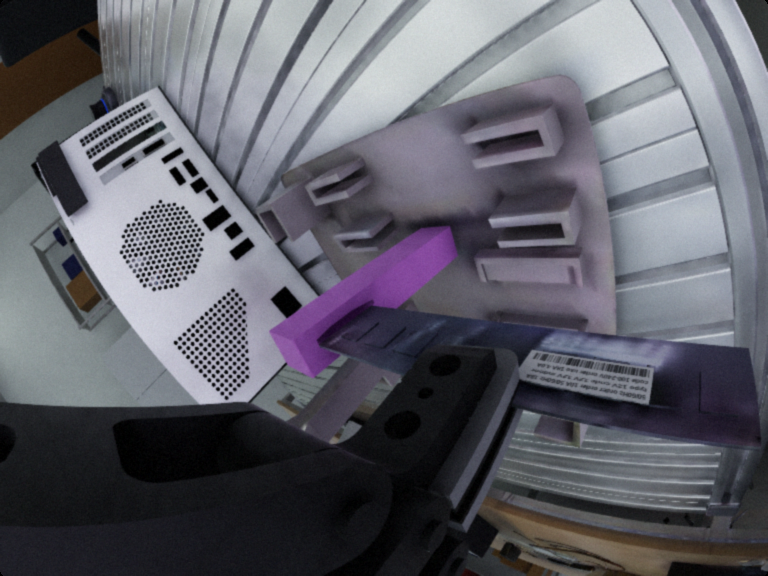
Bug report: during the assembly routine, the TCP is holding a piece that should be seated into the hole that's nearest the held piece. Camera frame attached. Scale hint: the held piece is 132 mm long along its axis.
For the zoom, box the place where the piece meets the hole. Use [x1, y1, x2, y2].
[210, 100, 630, 520]
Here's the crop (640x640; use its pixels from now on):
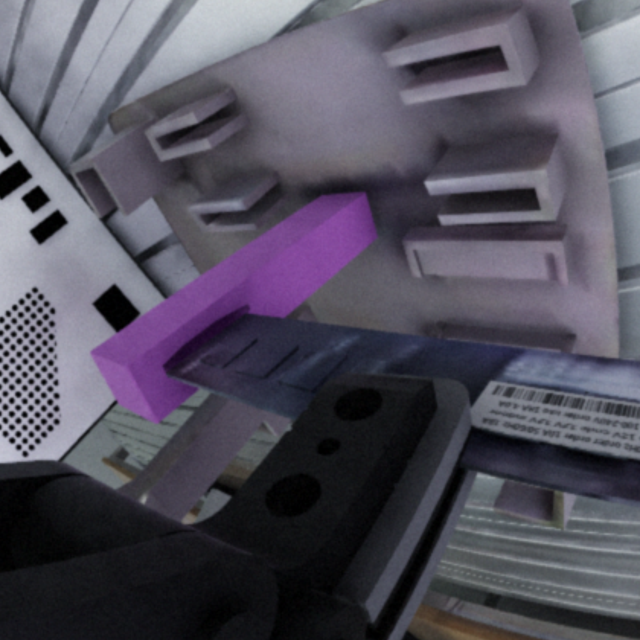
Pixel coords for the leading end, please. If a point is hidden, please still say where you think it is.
(208, 343)
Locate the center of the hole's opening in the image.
(209, 336)
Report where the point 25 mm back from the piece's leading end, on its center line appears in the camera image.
(276, 358)
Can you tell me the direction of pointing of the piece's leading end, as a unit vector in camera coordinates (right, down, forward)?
[-0.69, -0.06, 0.72]
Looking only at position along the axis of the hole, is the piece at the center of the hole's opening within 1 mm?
yes
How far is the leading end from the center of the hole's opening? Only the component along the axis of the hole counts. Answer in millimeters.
0 mm
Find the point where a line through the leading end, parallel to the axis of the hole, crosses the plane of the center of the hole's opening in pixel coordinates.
(208, 343)
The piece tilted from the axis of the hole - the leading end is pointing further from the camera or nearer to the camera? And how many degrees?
0°
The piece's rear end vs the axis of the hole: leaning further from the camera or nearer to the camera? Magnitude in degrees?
0°
